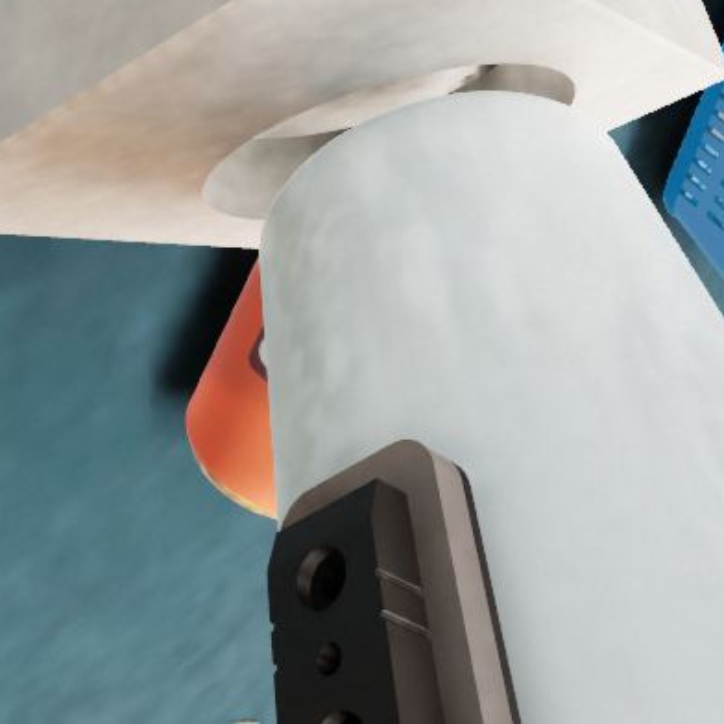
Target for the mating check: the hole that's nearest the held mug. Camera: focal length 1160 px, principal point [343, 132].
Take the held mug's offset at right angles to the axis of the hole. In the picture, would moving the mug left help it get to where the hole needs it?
Yes

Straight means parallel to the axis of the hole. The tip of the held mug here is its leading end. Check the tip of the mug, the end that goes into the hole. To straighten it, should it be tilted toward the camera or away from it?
Toward the camera
